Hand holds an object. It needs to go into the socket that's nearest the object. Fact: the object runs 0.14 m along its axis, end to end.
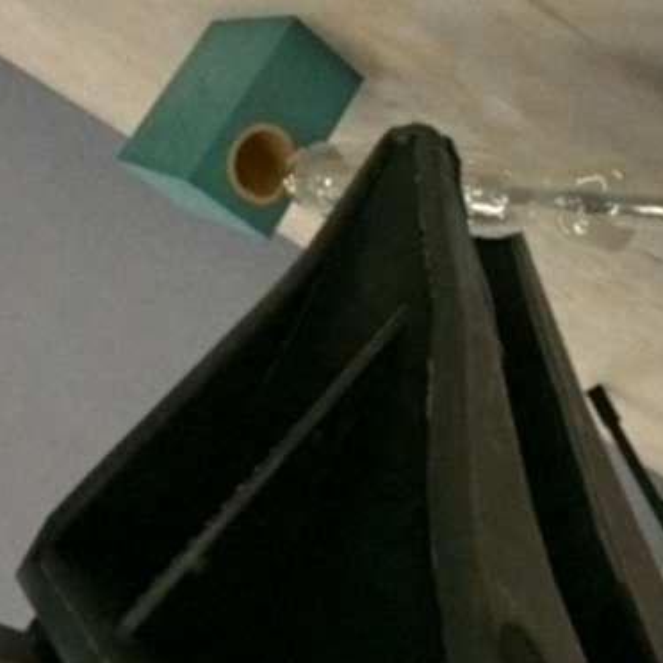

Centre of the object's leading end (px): (305, 176)
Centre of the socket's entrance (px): (262, 164)
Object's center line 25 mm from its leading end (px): (382, 182)
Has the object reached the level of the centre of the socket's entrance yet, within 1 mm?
No
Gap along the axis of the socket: 28.9 mm
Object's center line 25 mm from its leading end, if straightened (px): (378, 193)
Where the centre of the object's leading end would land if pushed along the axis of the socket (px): (240, 160)
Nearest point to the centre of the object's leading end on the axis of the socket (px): (329, 179)
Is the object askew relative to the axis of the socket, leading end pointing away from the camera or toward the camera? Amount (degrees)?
1° toward
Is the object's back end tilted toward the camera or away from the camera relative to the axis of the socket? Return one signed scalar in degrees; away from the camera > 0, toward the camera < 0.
1
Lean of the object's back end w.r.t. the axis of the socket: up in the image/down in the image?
Up
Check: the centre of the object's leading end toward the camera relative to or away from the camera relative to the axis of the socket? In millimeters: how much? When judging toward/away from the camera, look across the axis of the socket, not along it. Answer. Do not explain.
6.4 mm toward
